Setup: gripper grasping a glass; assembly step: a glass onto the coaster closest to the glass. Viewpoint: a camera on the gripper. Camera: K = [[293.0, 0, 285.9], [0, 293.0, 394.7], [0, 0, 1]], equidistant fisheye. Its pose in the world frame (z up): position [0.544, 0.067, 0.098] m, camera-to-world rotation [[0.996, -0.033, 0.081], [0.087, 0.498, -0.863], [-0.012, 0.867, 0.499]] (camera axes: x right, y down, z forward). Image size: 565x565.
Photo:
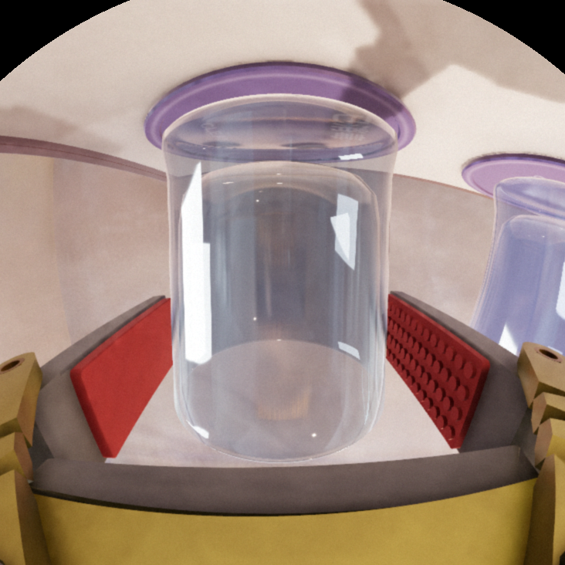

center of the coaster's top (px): [279, 131]
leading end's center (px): [280, 130]
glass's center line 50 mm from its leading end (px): [279, 292]
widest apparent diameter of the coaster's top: 274 px
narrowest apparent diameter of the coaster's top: 96 px
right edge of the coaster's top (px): [405, 146]
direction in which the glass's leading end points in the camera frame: [0.01, -0.81, -0.59]
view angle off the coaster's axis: 68°
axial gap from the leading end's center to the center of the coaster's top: 7 mm
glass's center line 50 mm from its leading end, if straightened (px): [278, 296]
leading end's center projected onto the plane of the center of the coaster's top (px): [280, 108]
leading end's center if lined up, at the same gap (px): [279, 150]

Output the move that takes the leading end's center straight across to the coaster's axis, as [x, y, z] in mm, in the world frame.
[1.1, -20.2, 0.0]

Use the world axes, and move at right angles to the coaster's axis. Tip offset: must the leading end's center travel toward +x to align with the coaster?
yes

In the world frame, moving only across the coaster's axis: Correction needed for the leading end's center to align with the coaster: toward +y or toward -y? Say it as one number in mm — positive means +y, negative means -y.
-20

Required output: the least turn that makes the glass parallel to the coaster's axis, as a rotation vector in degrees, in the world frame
[-6, 0, 0]

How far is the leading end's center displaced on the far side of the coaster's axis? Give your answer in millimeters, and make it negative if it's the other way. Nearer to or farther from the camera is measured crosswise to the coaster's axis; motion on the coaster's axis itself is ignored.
-20

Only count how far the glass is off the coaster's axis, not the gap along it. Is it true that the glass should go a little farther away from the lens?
Yes
